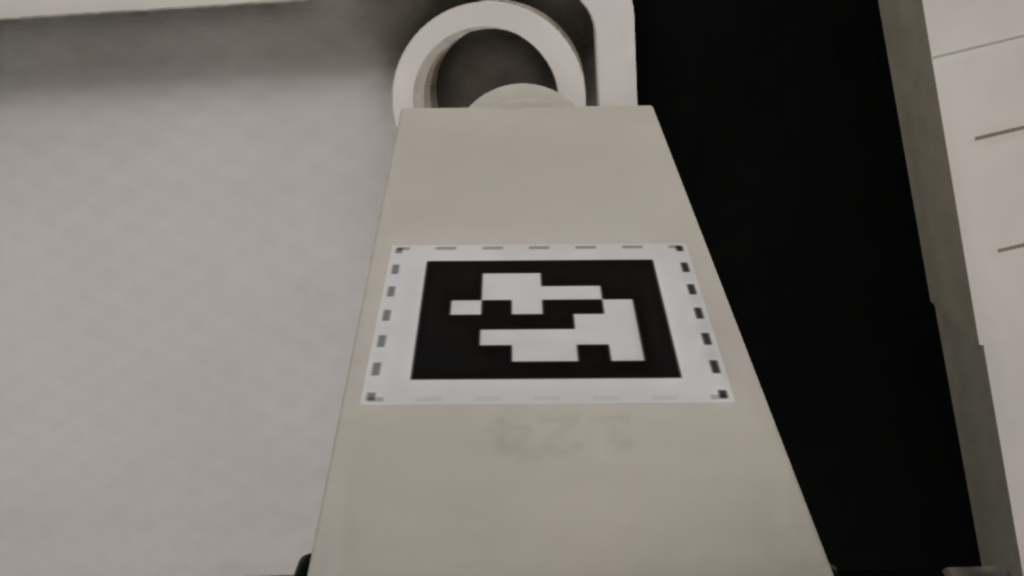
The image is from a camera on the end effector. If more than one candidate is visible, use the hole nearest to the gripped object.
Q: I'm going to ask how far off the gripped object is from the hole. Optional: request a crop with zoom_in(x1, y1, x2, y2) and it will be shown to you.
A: zoom_in(270, 0, 830, 560)
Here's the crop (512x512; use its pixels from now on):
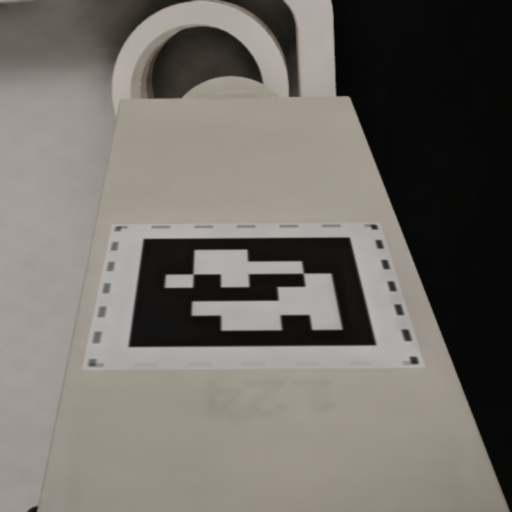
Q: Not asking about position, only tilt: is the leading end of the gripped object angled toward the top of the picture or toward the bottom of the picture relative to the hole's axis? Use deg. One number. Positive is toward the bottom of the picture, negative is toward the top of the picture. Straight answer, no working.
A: -13
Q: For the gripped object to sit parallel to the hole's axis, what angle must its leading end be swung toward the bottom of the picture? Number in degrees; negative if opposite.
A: 13
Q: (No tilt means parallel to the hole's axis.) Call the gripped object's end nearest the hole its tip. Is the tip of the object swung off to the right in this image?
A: No.
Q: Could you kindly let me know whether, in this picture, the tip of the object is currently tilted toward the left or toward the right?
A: The tip is tilted toward the left.
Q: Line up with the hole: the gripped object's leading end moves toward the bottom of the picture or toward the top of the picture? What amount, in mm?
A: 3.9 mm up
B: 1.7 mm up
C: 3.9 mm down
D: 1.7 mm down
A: A
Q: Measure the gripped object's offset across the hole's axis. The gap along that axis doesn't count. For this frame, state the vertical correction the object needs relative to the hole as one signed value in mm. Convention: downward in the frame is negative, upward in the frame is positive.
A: +3.9 mm
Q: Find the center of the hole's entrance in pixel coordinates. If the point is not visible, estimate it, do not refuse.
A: (197, 92)
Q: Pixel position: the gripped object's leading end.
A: (230, 136)
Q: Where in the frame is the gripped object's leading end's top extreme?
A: (230, 73)
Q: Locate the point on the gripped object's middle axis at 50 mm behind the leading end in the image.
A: (241, 287)
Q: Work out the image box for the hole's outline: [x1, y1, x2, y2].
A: [131, 24, 263, 157]
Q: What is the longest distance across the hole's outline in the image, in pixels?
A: 134 px
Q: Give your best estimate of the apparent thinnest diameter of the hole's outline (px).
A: 130 px
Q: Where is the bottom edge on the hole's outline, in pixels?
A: (197, 158)
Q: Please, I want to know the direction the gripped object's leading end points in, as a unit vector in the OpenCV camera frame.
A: [-0.02, -0.46, 0.89]
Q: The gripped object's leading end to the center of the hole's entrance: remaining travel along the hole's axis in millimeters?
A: Unclear from nearly end-on: probably 19 to 40 mm. A look from the side would help.
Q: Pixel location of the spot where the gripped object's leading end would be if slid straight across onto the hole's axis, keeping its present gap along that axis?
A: (182, 110)
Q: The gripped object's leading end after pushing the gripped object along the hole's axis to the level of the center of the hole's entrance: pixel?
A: (237, 114)
